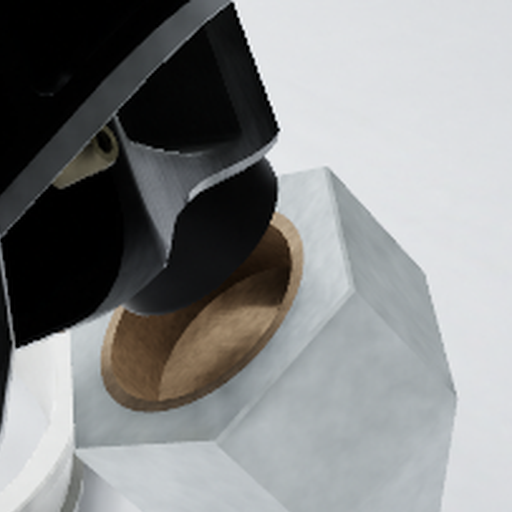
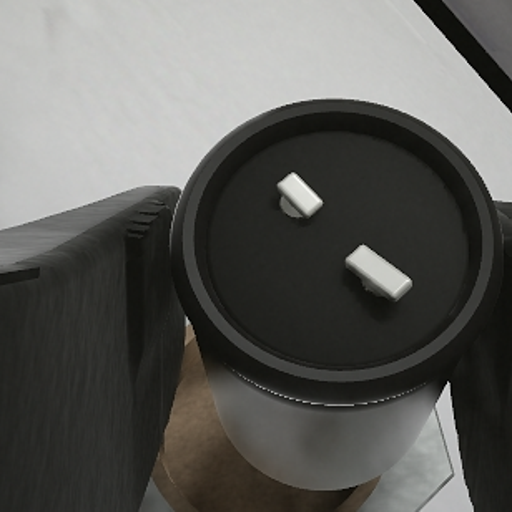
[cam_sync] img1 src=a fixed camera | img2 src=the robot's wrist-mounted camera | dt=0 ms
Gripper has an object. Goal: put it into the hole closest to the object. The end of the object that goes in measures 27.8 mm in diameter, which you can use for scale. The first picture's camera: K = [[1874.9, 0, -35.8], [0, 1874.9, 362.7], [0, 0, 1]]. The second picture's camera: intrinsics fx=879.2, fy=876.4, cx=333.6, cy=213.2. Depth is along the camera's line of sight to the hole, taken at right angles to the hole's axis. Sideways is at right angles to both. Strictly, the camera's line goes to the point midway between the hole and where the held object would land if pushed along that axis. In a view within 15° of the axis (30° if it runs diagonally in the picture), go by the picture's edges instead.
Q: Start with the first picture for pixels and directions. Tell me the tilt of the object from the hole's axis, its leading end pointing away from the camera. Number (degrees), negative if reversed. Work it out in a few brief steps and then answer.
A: If it were straight, the object would be seen about 57° from end-on
It's seen about 59° from end-on
Its tail end leans 59 - 57 = 2° further from the camera, so its leading end points nearer to the camera
Final answer: -2

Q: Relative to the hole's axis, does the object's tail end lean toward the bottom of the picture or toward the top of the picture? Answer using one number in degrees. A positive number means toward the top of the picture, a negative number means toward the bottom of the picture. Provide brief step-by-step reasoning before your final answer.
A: Leading end at (198, 238)
10 mm back along its center line: (152, 192)
If it were straight, that would be at (153, 193)
The difference has a component of 0.0 px toward the top of the picture
At about 7.61 px/mm, that's 0.0 / 7.61 = 0.0 mm
Its tail end leans asin(0.0 / 10) = 0° that way
Final answer: 0

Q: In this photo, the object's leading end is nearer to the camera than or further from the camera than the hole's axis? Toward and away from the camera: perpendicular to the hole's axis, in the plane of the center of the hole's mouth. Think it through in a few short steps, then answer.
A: The first picture: leading end at (198, 238), hole at (198, 308)
The second picture: leading end at (322, 382), hole at (268, 414)
Let g be the gap along the axis, d the offset away from the first picture's camera, and s the offset downward in the first picture
s ≈ -6.8 mm
In the first picture it looks 6.6 mm out along the axis: 0.83 g + 0.56 d + 0.01 s = 6.6
In the second picture it looks 3.8 mm out along the axis: 0.22 g + 0.81 d - 0.55 s = 3.8
Solving: g = 9.8 mm, d = -2.6 mm
Final answer: nearer
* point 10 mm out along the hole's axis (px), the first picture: (155, 265)
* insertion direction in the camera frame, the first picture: [0.66, 0.56, 0.50]
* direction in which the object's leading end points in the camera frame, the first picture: [0.67, 0.58, 0.47]
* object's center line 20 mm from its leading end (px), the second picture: (328, 329)
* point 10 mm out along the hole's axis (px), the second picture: (268, 396)
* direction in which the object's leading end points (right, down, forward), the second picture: [-0.04, 0.46, 0.89]
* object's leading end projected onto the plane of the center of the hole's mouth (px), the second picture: (319, 400)
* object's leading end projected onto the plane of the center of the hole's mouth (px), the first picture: (240, 280)

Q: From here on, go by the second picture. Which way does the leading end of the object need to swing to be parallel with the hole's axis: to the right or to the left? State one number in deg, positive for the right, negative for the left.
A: -1
